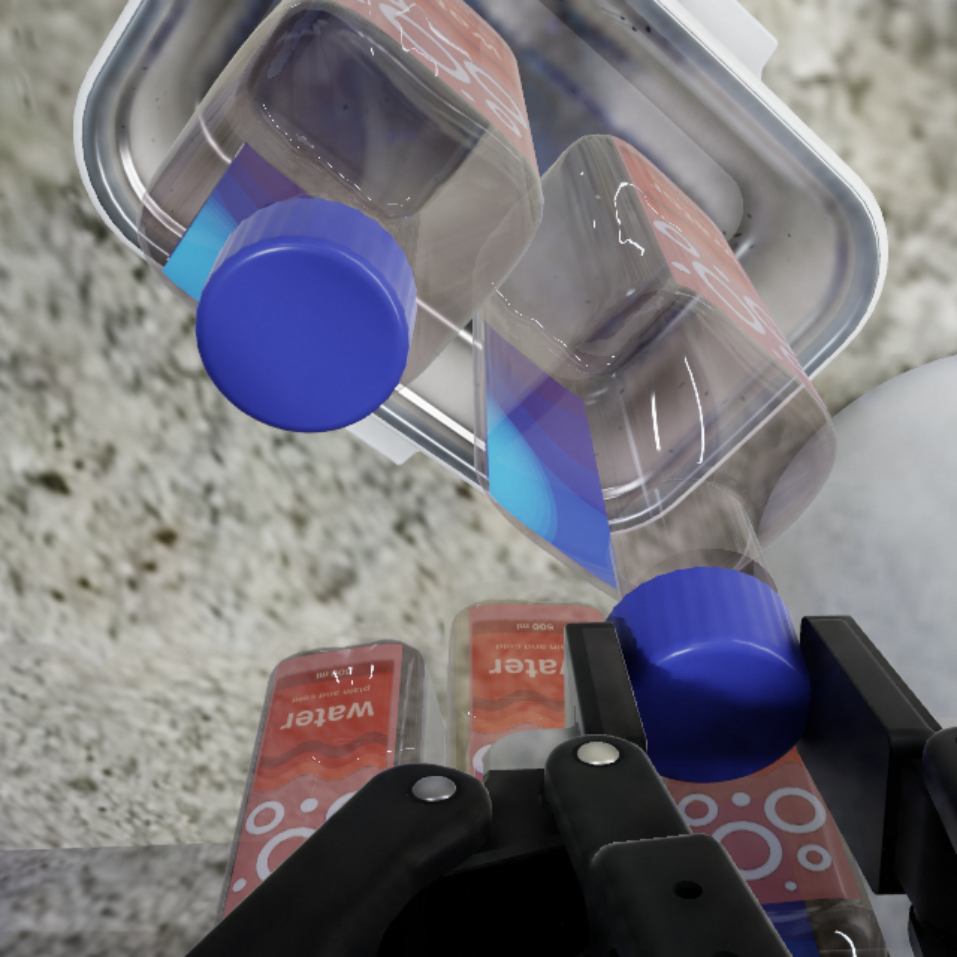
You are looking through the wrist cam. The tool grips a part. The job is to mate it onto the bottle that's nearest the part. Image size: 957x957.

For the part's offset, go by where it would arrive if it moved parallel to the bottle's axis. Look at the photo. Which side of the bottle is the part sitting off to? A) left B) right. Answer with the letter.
A
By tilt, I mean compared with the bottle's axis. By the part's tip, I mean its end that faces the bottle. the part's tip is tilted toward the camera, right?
yes
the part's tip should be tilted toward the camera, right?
no
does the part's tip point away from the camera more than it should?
no
